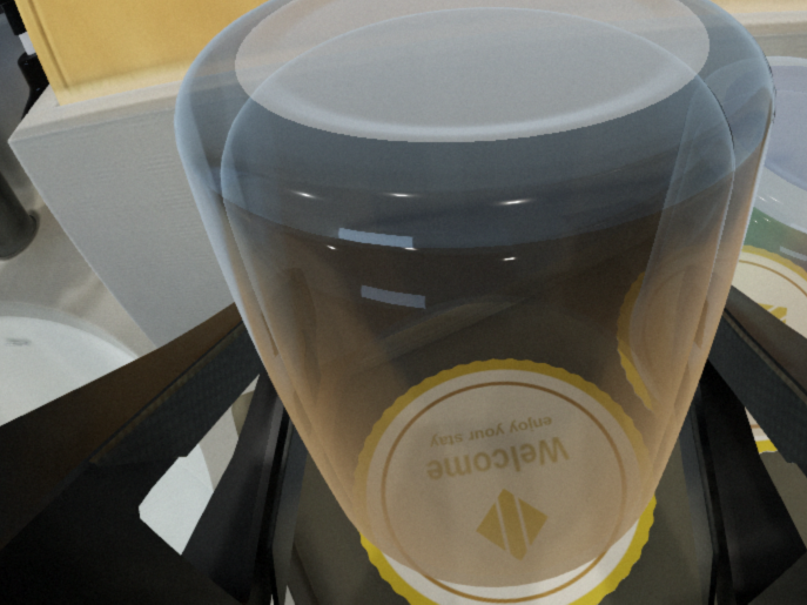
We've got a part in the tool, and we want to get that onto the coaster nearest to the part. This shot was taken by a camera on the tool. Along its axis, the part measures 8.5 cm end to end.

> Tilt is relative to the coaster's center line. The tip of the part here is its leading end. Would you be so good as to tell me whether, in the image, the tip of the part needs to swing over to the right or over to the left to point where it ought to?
It needs to swing 2° over to the right.

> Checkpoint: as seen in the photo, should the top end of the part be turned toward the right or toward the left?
left

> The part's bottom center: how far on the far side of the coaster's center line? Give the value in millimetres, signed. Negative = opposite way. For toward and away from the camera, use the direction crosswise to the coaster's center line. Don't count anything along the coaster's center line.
3.2

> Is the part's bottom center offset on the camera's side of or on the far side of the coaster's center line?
Far side

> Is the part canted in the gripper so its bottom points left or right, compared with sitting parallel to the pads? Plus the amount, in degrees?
0 deg

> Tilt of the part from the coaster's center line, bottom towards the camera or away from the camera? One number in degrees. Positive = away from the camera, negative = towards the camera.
-5

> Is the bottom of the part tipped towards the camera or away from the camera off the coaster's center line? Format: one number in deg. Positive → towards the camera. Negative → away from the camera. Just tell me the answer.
5

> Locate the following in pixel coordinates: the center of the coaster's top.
[502, 485]

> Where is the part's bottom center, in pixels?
[493, 421]

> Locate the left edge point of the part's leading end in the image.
[323, 431]

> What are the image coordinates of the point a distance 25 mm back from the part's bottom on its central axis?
[488, 352]

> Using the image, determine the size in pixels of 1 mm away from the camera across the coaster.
3.5

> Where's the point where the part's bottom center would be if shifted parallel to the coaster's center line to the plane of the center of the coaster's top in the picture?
[500, 474]

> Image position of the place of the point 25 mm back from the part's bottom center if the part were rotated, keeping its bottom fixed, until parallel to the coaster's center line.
[486, 364]

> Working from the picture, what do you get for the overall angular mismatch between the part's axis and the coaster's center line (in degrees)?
6
